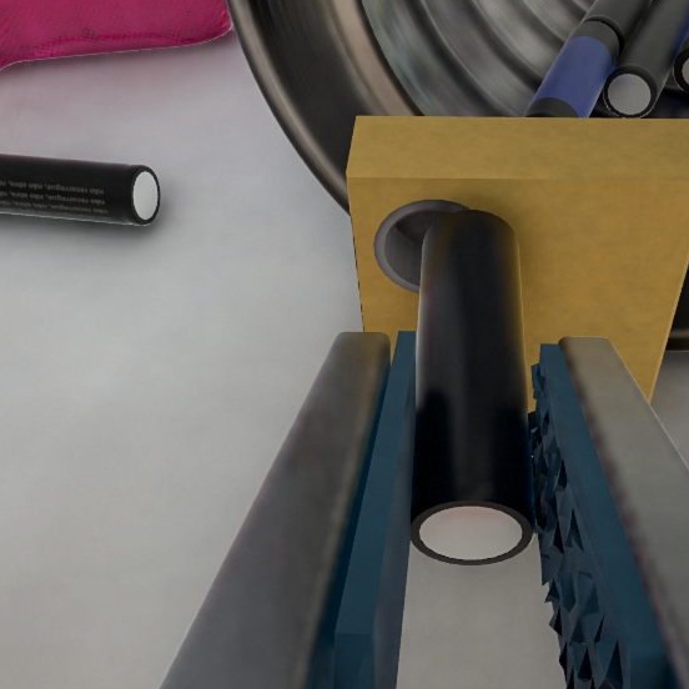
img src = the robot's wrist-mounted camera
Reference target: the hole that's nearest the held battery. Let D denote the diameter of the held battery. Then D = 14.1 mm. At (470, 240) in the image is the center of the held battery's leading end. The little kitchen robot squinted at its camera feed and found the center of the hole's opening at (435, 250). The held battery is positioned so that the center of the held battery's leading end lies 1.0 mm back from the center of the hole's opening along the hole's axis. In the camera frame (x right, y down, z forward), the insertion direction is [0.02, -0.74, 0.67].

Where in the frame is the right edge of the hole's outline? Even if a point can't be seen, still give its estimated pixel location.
(486, 251)
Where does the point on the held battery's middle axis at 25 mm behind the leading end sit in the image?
(470, 363)
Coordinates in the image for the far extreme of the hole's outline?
(434, 288)
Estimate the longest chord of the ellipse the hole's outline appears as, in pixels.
102
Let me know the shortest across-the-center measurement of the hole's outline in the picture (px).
80
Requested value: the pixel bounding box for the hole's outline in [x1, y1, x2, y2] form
[384, 208, 486, 288]
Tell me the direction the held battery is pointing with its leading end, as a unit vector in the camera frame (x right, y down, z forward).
[0.02, -0.74, 0.67]
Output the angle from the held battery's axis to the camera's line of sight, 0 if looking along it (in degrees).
38.6
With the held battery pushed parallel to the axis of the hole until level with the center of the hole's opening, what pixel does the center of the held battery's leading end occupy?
(470, 236)
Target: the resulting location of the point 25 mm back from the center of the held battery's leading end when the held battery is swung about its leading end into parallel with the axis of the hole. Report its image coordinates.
(469, 362)
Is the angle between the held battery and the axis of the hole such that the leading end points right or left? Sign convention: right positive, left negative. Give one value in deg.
-0.2
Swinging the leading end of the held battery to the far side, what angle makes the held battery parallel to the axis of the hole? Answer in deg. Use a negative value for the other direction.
0.2
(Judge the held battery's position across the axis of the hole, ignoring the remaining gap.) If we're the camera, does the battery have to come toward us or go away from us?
away from us
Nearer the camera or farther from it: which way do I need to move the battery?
Farther from it.
